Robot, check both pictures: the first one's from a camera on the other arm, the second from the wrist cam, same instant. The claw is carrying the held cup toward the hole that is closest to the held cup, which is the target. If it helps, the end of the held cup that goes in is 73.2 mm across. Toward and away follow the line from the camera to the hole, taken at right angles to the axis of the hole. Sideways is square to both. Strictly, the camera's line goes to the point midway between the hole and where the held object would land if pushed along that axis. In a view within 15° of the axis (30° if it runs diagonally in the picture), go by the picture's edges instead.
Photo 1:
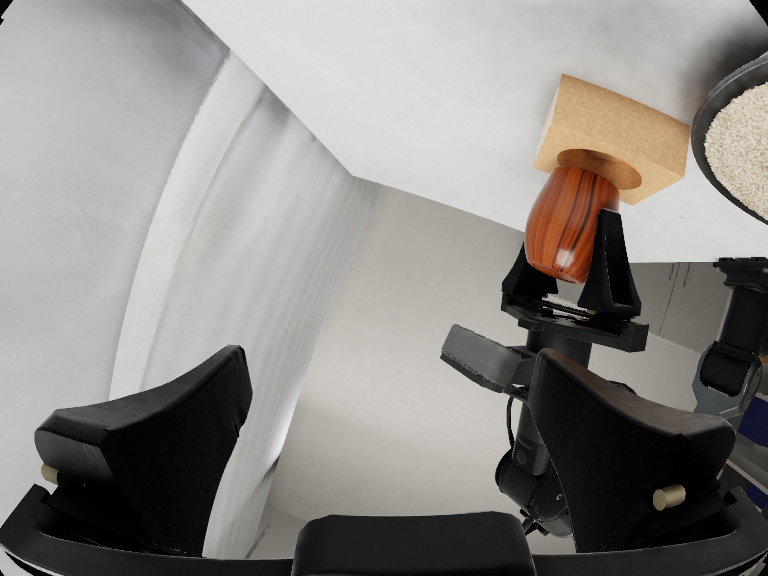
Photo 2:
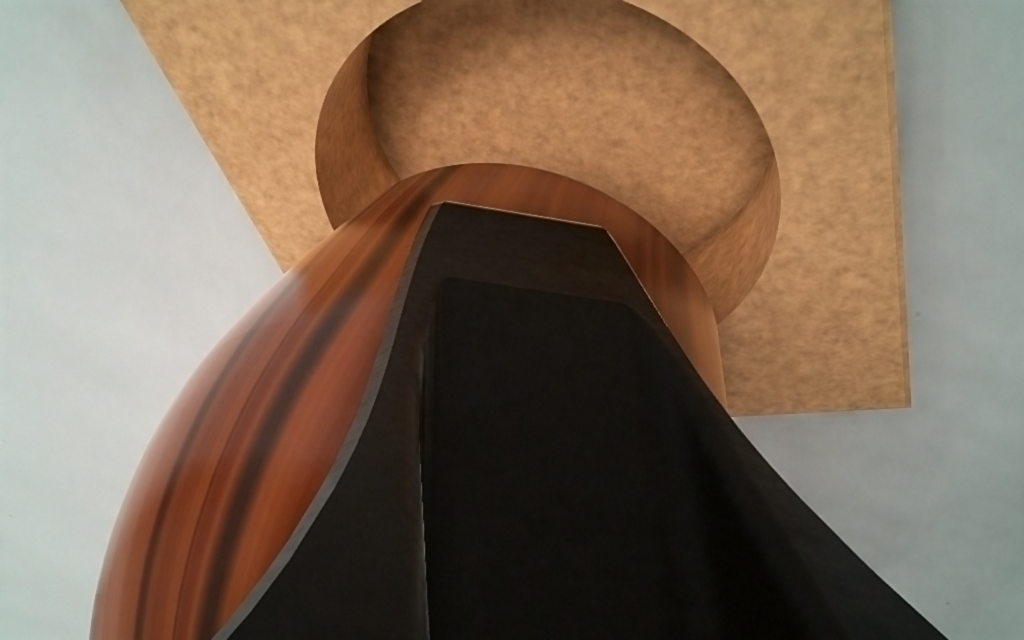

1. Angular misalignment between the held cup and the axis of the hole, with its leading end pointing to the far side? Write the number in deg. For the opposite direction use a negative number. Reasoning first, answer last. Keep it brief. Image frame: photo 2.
If it were straight, the held cup would be seen about 45° from end-on
It's seen about 45° from end-on
Its tail end leans 45 - 45 = 0°
Answer: 0
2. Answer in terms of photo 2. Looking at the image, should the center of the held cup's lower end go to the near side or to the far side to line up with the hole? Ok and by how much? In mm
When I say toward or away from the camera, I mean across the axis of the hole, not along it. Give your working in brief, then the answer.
Photo 2: leading end at (522, 325), hole at (538, 208)
Photo 1: leading end at (585, 184), hole at (599, 170)
Let g be the gap along the axis, d the offset away from photo 2's camera, and s the offset to the right in photo 2
s ≈ 2.6 mm
In photo 2 it looks 19.1 mm out along the axis: 0.62 g + 0.79 d - 0.01 s = 19.1
In photo 1 it looks 15.0 mm out along the axis: 0.93 g + 0.27 d + 0.24 s = 15.0
Solving: g = 10.9 mm, d = 15.6 mm
Answer: Near side, 15.6 mm
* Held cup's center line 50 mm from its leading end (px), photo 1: (568, 237)
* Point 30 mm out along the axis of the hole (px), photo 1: (591, 204)
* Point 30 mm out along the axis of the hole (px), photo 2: (500, 338)
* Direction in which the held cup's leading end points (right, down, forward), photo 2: [0.27, -0.65, 0.71]
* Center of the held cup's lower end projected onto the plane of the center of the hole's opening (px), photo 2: (534, 283)
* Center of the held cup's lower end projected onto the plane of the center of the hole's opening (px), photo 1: (588, 173)
